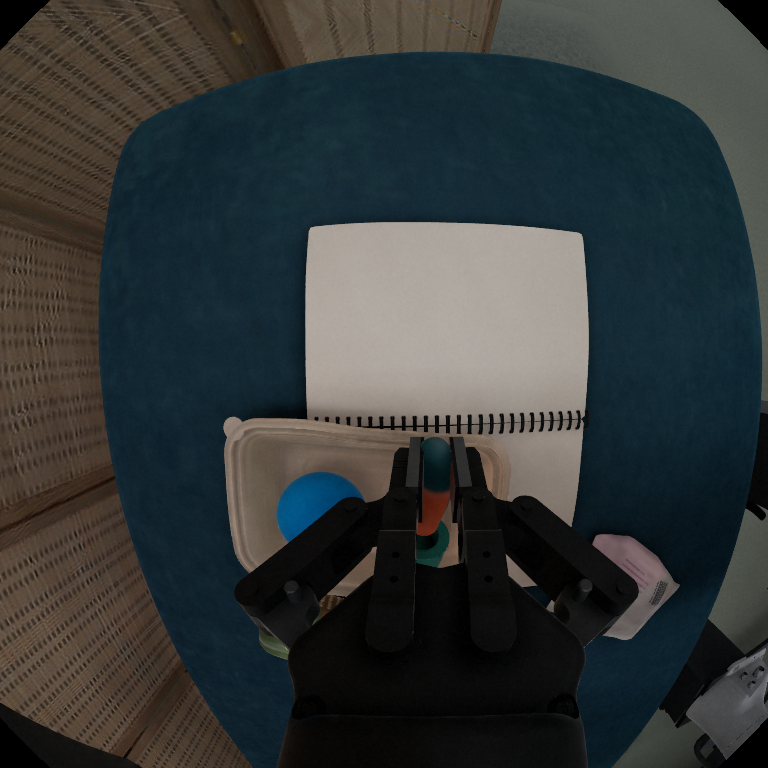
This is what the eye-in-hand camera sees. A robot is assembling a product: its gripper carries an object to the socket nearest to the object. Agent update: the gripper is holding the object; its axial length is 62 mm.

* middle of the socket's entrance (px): (421, 534)
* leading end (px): (421, 522)
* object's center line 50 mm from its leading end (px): (440, 460)
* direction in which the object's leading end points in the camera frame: [-0.10, 0.84, 0.53]
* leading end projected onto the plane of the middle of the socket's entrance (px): (417, 536)
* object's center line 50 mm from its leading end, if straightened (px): (437, 465)
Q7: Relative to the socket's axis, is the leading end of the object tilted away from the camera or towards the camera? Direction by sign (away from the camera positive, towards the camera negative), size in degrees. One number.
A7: -4
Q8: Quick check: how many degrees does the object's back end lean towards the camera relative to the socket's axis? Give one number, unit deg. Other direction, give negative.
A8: -4
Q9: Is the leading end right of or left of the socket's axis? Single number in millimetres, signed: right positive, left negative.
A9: -2.2
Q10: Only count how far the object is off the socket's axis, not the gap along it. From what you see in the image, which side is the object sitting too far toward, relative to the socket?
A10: The left
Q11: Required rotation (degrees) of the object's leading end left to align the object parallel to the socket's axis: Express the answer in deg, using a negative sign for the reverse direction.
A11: -1
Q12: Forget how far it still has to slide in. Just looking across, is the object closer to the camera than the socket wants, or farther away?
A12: closer
